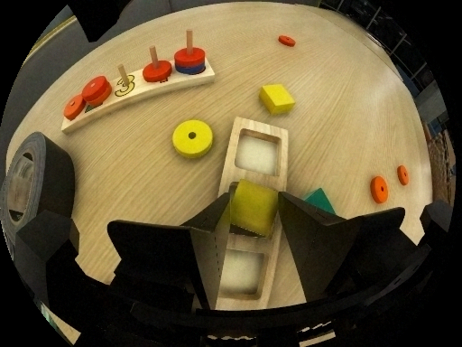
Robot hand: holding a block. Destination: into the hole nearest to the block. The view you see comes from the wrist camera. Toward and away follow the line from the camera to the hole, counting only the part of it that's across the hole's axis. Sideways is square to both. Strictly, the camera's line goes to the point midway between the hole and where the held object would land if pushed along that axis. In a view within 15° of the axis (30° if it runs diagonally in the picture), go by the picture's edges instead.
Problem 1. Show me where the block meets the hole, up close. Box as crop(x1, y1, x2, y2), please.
crop(180, 150, 290, 260)
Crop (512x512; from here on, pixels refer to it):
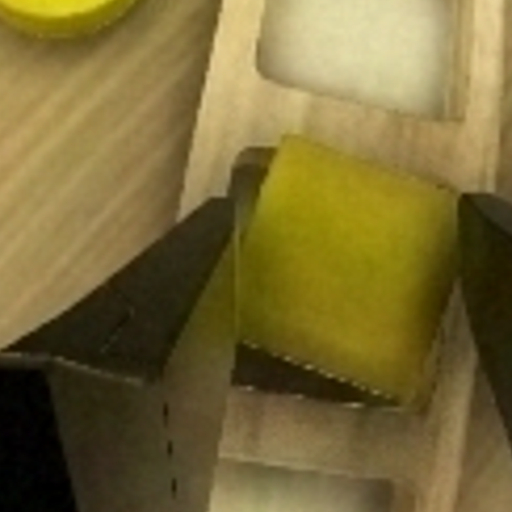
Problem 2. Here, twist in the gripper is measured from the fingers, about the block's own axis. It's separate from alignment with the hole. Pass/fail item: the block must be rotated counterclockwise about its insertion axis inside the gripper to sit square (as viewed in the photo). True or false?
True
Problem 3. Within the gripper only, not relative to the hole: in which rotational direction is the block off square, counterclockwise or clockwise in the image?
Clockwise
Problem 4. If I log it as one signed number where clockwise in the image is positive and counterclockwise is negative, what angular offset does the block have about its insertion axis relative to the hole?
12°
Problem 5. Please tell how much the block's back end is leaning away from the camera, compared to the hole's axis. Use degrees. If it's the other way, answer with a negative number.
-7
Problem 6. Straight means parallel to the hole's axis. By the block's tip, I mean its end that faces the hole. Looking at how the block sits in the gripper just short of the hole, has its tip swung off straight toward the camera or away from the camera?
Its tip has swung 7° away from the camera.
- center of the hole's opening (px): x=335, y=280
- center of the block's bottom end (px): x=340, y=273
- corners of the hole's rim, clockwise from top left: x=237, y=140, x=461, y=187, x=431, y=416, x=189, y=378
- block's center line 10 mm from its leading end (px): x=347, y=264
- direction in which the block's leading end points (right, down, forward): [0.03, 0.33, 0.94]
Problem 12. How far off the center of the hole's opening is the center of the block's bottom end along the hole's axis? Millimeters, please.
Unclear from this far: about 0 to 6 mm. A closer look would help.
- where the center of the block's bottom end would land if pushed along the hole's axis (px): x=335, y=275
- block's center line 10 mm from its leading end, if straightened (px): x=357, y=264
